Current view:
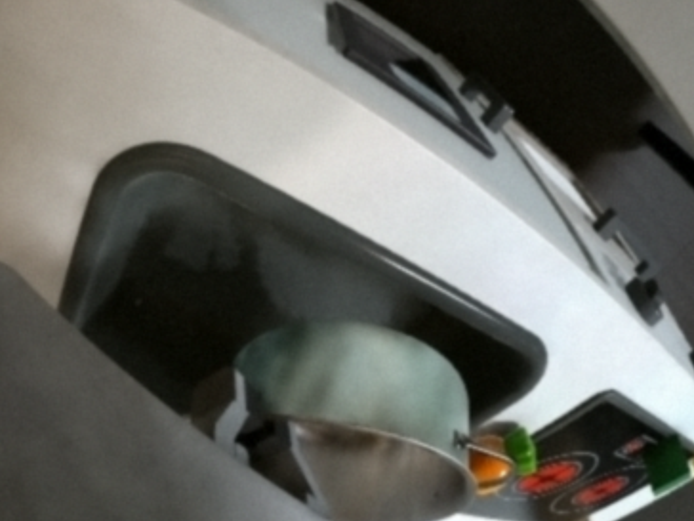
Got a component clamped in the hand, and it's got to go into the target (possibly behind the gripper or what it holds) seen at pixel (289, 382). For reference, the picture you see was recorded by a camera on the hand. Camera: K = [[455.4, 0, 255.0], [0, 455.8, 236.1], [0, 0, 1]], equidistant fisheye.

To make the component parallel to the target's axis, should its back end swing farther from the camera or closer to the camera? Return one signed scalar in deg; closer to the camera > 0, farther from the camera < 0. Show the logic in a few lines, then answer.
If it were straight, the component would be seen about 56° from end-on
It's seen about 58° from end-on
Its back end leans 58 - 56 = 2° farther from the camera, so its leading end points closer to the camera
Answer: 2
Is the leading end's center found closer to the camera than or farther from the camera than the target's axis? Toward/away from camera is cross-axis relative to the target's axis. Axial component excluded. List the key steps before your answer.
Leading end at (349, 385), target at (289, 382)
Gap along the axis ≈ 8.4 mm
Pushed straight in, it lands at (349, 371)
Its miss has a component of 13.2 px closer to the camera
Scale that way ≈ 1.16 px/mm
Offset = 13.2 / 1.16 = 11.4 mm
Answer: closer
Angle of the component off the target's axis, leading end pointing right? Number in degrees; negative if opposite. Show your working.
Leading end at (349, 385)
50 mm back along its center line: (329, 483)
If it were straight, that would be at (348, 483)
The difference has a component of 18.7 px left
At about 2.43 px/mm, that's 18.7 / 2.43 = 7.7 mm
Its back end leans asin(7.7 / 50) = 9° that way, so its leading end points right
Answer: 9
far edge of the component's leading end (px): (342, 430)
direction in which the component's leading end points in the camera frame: [0.28, -0.63, 0.73]
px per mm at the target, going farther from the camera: 1.1
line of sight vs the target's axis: 56 degrees
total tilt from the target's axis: 9 degrees
